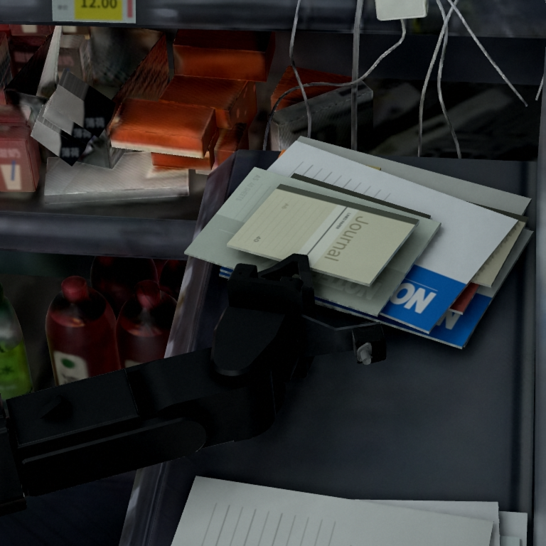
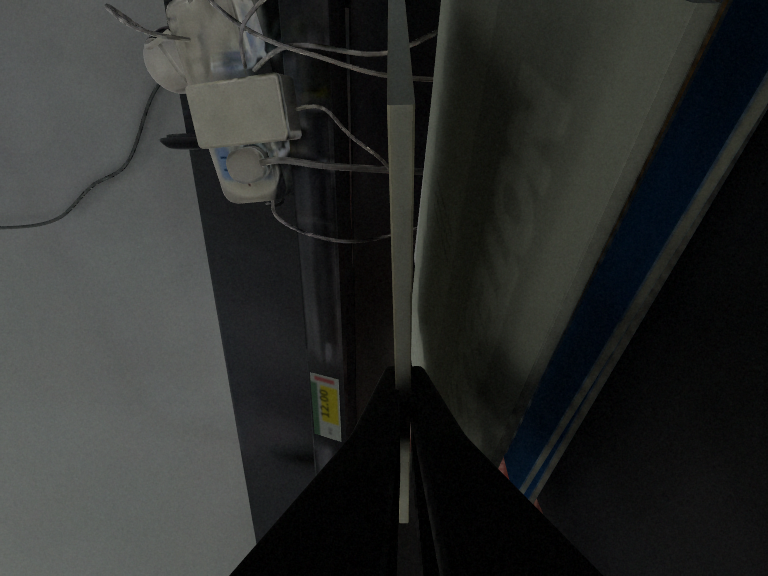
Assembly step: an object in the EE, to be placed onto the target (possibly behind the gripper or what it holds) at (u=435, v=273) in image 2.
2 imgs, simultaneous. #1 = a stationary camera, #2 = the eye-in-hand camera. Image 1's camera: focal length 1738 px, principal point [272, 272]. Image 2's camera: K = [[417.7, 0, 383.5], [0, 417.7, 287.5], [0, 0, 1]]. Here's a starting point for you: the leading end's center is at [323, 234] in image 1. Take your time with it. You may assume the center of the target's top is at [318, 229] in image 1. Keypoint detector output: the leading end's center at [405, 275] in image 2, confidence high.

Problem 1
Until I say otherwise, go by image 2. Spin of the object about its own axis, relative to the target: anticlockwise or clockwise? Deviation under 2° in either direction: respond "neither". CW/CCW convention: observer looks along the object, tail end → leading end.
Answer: neither
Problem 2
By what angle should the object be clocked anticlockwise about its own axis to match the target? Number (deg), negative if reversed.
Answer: 1
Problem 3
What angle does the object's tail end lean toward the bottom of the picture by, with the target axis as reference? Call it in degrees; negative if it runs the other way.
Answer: 1
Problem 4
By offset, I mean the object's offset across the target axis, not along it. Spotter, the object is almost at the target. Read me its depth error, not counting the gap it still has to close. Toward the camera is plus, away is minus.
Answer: +24.1 mm
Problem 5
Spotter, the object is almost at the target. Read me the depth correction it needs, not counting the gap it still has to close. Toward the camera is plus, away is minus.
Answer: -24.1 mm
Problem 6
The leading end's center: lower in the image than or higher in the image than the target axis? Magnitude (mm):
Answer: lower, 0.7 mm
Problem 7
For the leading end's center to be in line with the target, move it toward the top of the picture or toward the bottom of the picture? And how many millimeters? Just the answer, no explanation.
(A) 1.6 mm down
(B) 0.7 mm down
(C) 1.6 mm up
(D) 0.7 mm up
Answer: D
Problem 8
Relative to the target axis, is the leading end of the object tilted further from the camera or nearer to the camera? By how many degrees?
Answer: nearer, 4°
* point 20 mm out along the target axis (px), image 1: [317, 212]
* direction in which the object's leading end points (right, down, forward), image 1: [0.08, 0.78, 0.62]
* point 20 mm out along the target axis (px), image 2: [383, 273]
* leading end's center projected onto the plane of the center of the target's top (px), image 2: [447, 275]
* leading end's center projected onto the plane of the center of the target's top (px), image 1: [324, 245]
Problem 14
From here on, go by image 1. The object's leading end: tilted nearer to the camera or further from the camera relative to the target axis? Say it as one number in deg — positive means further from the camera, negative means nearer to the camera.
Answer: -4
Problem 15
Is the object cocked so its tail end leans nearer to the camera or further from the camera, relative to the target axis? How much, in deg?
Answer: further, 4°
